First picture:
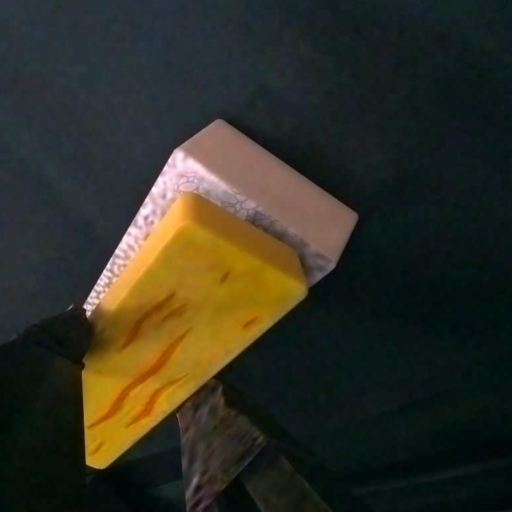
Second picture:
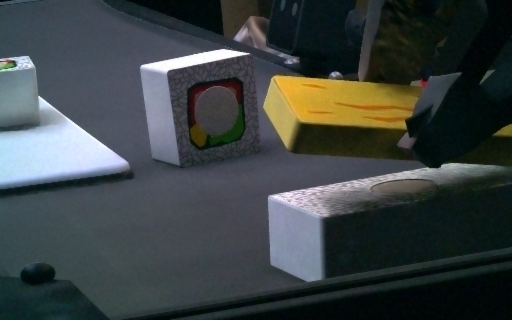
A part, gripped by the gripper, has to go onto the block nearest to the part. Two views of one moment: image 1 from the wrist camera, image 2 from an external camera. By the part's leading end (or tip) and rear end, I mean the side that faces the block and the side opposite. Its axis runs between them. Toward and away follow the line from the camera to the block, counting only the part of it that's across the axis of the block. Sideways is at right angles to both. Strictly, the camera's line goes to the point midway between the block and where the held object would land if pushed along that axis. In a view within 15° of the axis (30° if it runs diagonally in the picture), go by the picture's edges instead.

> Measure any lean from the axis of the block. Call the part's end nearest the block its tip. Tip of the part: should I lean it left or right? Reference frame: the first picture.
Right.
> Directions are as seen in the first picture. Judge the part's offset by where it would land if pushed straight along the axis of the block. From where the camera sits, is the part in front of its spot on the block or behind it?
behind
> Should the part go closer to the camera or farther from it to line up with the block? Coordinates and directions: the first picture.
Closer
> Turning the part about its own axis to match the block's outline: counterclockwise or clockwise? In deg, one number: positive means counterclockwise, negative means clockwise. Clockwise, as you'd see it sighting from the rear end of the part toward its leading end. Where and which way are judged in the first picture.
4
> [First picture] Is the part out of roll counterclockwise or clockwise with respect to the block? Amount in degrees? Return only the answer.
4 deg clockwise
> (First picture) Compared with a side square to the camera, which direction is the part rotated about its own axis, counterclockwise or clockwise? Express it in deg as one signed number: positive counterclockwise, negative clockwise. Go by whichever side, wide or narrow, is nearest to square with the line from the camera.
-26
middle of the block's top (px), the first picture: (171, 300)
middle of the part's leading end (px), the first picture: (137, 340)
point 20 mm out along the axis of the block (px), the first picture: (126, 351)
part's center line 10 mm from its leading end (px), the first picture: (133, 376)
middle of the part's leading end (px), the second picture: (395, 137)
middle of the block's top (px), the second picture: (403, 186)
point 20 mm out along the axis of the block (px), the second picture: (398, 118)
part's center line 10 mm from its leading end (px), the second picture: (405, 107)
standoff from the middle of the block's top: 15 mm
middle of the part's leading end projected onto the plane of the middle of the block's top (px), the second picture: (398, 187)
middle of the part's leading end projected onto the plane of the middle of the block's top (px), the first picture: (169, 304)
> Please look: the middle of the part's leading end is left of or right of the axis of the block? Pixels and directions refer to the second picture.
left
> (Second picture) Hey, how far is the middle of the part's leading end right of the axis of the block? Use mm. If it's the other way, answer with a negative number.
-1
